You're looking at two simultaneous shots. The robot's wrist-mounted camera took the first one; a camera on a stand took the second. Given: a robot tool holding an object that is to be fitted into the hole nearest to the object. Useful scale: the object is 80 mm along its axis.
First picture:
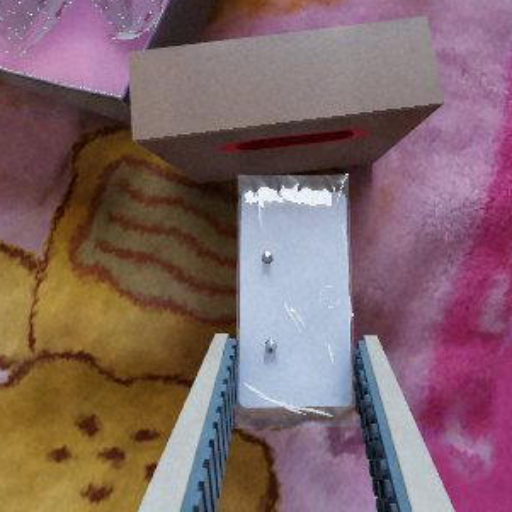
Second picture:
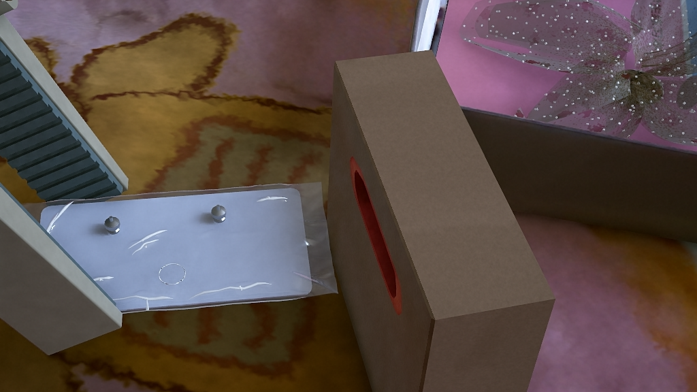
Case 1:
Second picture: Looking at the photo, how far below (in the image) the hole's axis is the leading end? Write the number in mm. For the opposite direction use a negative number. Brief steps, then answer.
Leading end at (329, 235), hole at (374, 230)
Gap along the axis ≈ 11.3 mm
Pushed straight in, it lands at (371, 229)
Its miss has a component of 1.5 px up in the image
Scale that way ≈ 3.84 px/mm
Offset = 1.5 / 3.84 = 0.4 mm
Answer: -0.4
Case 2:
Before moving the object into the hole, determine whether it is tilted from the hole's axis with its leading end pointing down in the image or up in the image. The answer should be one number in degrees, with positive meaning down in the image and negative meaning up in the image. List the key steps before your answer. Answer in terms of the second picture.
Leading end at (329, 235)
50 mm back along its center line: (134, 250)
If it were straight, that would be at (134, 265)
The difference has a component of 15.7 px up in the image
At about 3.97 px/mm, that's 15.7 / 3.97 = 4.0 mm
Its back end leans asin(4.0 / 50) = 5° that way, so its leading end points down in the image
Answer: 5
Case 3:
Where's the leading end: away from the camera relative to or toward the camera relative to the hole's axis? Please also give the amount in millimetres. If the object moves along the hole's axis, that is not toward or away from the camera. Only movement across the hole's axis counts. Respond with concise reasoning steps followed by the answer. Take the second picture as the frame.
The second picture: leading end at (329, 235), hole at (374, 230)
The first picture: leading end at (293, 174), hole at (295, 140)
Let g be the gap along the axis, d the offset away from the second picture's camera, and s the offset downward in the second picture
s ≈ -0.4 mm
In the second picture it looks 11.6 mm out along the axis: 0.97 g + 0.22 d = 11.6
In the first picture it looks -2.2 mm across the axis (right is positive): -0.71 d + 0.71 s = -2.2
Solving: g = 11.3 mm, d = 2.7 mm
Answer: Away, 2.7 mm
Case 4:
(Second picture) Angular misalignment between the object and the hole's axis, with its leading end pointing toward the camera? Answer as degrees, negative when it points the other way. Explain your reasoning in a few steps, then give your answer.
If it were straight, the object would be seen about 80° from end-on
It's seen about 85° from end-on
Its back end leans 85 - 80 = 5° away from the camera, so its leading end points toward the camera
Answer: 5
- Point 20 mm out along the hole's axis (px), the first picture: (302, 197)
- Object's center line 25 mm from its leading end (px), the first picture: (293, 247)
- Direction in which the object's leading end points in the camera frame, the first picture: [0.00, -0.99, 0.14]
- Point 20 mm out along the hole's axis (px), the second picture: (298, 242)
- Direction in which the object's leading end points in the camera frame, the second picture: [0.99, -0.07, 0.11]
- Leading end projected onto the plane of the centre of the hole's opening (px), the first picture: (289, 142)
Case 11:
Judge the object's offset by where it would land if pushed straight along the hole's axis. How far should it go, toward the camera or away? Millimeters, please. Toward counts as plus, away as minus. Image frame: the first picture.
+1.7 mm
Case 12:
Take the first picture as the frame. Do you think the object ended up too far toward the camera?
No
